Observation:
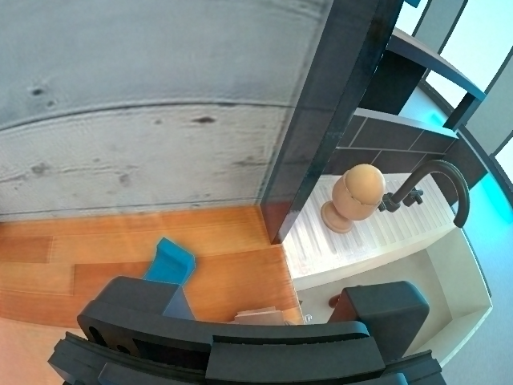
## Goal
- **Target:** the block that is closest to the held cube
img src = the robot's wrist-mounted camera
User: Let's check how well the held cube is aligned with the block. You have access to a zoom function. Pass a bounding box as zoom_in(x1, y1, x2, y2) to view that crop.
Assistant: zoom_in(210, 260, 320, 370)
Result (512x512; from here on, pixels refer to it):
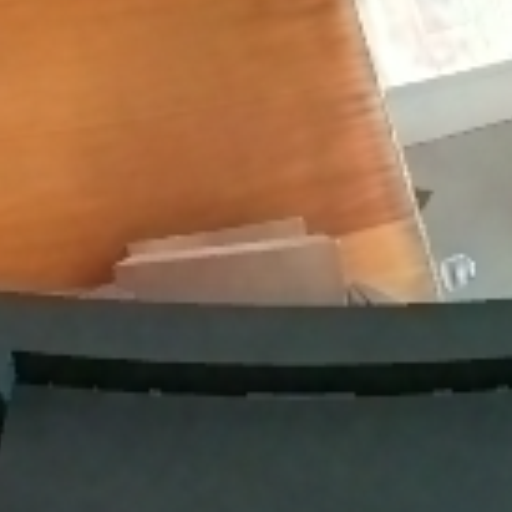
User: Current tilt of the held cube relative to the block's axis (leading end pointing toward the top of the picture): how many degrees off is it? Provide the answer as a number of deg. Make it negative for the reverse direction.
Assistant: 9
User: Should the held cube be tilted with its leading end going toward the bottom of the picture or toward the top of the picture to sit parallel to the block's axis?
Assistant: down
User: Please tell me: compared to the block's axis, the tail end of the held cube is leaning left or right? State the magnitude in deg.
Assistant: left, 13°
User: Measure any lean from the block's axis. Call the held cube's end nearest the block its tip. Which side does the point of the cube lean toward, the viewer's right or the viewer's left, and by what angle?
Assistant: The viewer's right, 13°
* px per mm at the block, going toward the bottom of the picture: 5.8
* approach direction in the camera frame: [-0.20, 0.58, 0.79]
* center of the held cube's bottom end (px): [240, 334]
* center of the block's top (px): [232, 314]
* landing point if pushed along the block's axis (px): [230, 336]
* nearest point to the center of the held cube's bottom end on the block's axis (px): [242, 311]
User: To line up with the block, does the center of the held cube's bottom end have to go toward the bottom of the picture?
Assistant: no
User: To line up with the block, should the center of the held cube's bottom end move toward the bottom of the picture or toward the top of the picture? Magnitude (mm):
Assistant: up, 3.8 mm
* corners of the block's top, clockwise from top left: [123, 242], [305, 214], [339, 379], [153, 415]
